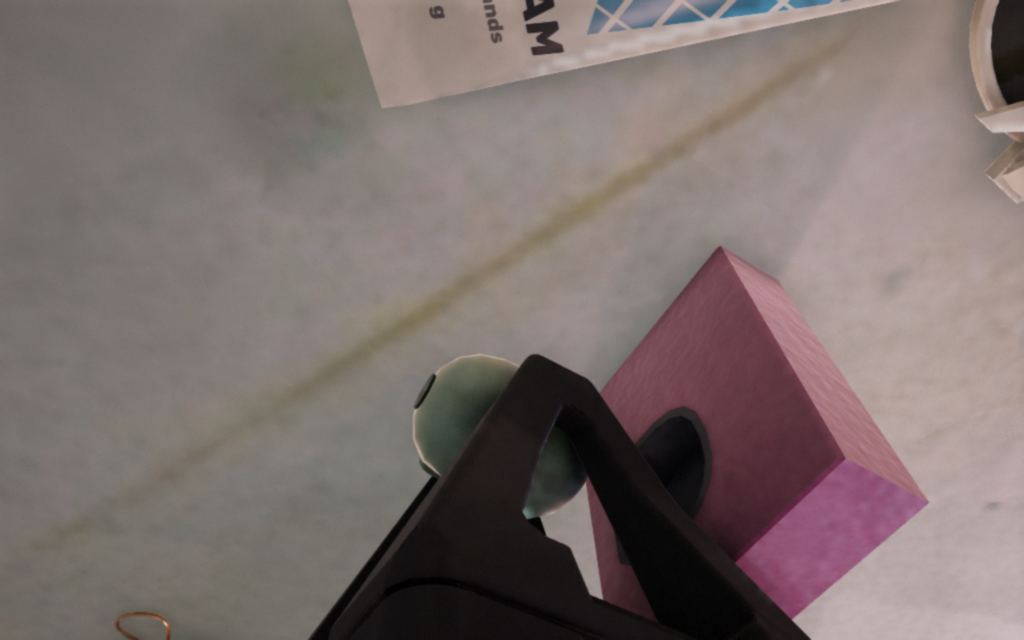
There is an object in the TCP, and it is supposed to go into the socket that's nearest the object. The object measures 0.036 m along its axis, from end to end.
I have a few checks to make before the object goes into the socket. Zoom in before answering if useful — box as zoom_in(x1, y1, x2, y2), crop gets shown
zoom_in(420, 190, 870, 640)
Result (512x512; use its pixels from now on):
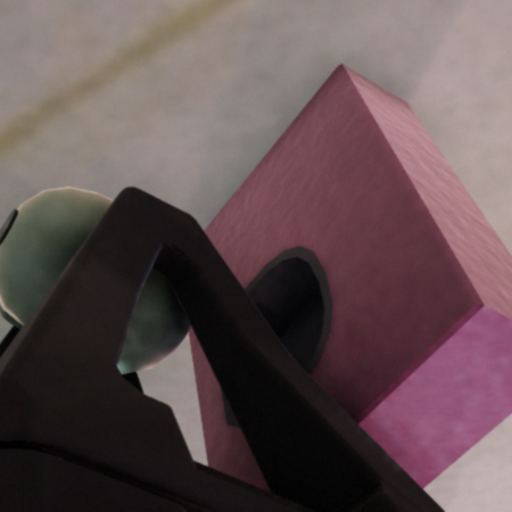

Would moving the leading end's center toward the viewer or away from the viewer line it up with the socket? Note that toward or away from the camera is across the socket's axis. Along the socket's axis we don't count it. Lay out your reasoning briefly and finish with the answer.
Leading end at (182,329), socket at (268,335)
Gap along the axis ≈ 12.5 mm
Pushed straight in, it lands at (240,355)
Its miss has a component of 18.3 px away from the viewer
Scale that way ≈ 2.95 px/mm
Offset = 18.3 / 2.95 = 6.2 mm
Answer: toward

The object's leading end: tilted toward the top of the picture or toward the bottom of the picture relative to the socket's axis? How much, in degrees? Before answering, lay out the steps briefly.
Leading end at (182,329)
30 mm back along its center line: (35,245)
If it were straight, that would be at (32,259)
The difference has a component of 13.8 px toward the top of the picture
At about 6.02 px/mm, that's 13.8 / 6.02 = 2.3 mm
Its rear end leans asin(2.3 / 30) = 4° that way, so its leading end points toward the bottom of the picture
Answer: down, 4 degrees

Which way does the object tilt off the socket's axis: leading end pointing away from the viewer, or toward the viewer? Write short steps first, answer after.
If it were straight, the object would be seen about 64° from end-on
It's seen about 70° from end-on
Its rear end leans 70 - 64 = 6° away from the viewer, so its leading end points toward the viewer
Answer: toward
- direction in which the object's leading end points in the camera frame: [0.85, 0.51, 0.16]
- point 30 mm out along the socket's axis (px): (122,265)
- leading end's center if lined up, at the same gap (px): (209,307)
